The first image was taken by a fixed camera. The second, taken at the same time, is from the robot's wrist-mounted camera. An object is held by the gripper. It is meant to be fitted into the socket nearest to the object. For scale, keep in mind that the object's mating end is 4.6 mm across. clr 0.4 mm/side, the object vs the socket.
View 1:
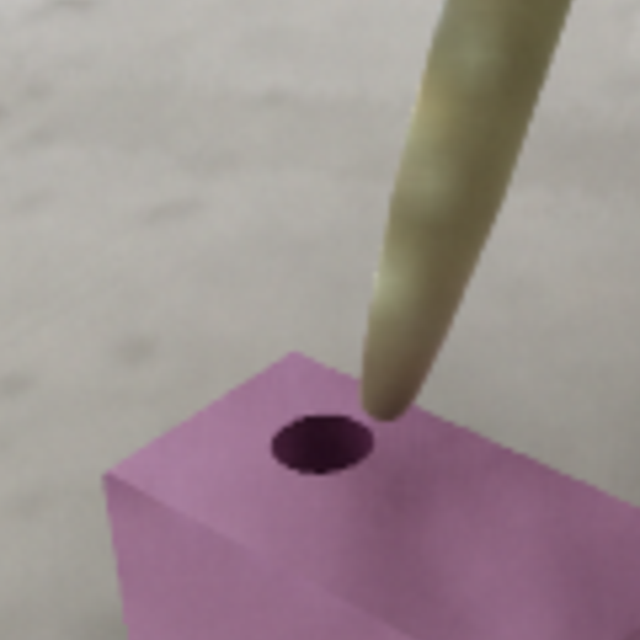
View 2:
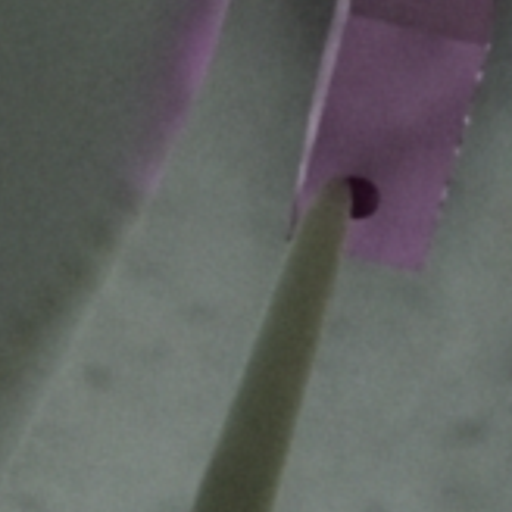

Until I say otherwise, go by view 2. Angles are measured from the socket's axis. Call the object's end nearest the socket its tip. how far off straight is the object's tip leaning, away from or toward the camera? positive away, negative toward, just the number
+17°

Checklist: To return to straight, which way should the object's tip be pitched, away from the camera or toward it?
The tip should be pitched 17° toward the camera.
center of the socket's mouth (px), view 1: [322, 443]
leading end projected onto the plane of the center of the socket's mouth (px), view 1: [383, 440]
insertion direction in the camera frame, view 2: [0.05, -0.46, 0.89]
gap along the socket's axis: 1.9 mm
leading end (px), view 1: [381, 412]

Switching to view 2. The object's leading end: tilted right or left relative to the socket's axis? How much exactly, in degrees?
3° right

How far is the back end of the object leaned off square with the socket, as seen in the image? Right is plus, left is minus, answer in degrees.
-3°

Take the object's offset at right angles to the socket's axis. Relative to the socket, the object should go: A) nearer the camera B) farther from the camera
B

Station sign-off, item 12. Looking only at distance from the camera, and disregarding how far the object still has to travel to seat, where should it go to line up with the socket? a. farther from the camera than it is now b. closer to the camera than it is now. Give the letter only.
a
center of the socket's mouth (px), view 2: [354, 197]

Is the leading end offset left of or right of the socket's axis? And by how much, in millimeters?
1.9 mm left
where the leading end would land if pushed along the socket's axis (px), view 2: [339, 175]
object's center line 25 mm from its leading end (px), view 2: [312, 261]
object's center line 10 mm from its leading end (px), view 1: [423, 274]
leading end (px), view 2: [337, 185]

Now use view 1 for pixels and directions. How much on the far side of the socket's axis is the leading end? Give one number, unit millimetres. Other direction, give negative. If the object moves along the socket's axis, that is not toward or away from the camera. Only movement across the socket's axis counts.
-0.2

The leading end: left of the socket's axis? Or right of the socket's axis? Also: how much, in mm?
3.1 mm right
